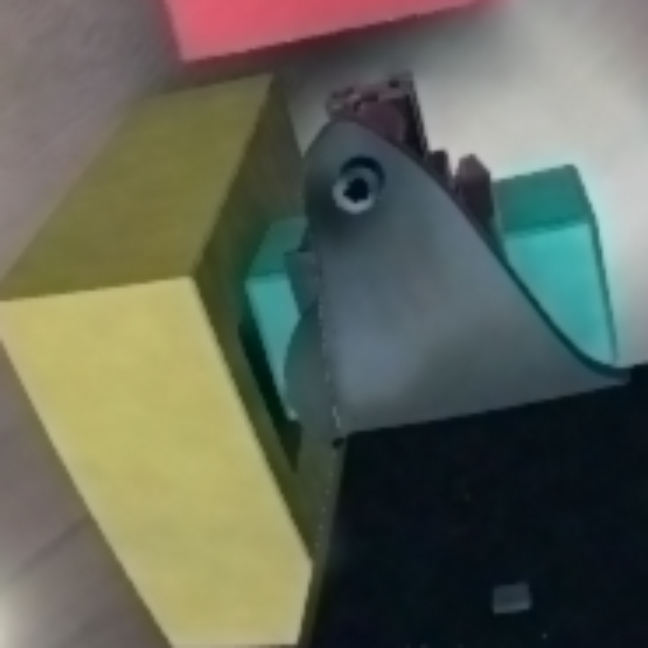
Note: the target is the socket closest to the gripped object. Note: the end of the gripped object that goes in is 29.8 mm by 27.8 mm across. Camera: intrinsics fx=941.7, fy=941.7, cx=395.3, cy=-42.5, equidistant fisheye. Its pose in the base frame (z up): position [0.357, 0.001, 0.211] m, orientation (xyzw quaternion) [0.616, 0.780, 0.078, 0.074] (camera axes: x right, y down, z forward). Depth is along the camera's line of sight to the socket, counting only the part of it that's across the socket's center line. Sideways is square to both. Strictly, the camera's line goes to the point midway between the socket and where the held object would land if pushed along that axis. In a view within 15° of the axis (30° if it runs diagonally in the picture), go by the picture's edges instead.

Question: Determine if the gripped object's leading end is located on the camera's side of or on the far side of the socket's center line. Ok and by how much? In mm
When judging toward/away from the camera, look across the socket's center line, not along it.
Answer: Unclear from this view: probably between 5 mm to the camera's side and 6 mm to the far side. I'd look again from closer, or from another side.

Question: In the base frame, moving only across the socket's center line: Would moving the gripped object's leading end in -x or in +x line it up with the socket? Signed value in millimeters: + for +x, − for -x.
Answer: 5

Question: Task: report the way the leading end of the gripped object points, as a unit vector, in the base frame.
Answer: [0.44, -0.90, -0.01]

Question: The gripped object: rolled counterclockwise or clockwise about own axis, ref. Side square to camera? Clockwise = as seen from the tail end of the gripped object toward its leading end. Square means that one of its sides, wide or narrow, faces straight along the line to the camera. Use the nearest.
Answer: counterclockwise

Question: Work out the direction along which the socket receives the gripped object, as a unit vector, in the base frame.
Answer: [0.45, -0.89, 0.00]

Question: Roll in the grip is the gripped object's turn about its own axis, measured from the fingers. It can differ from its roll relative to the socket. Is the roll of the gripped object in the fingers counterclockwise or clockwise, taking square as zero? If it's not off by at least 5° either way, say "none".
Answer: none

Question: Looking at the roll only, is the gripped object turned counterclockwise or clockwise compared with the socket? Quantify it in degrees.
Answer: clockwise, 6°

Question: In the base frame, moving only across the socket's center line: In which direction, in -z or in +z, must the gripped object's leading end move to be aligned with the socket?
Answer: +z
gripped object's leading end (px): (277, 317)
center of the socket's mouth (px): (278, 356)
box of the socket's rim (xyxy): [236, 239, 311, 477]
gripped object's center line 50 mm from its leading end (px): (545, 270)
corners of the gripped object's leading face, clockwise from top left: (269, 219), (307, 349), (286, 422), (240, 279)
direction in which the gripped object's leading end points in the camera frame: [-0.97, 0.21, 0.08]
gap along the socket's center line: 1 mm
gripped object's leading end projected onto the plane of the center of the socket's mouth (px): (271, 318)
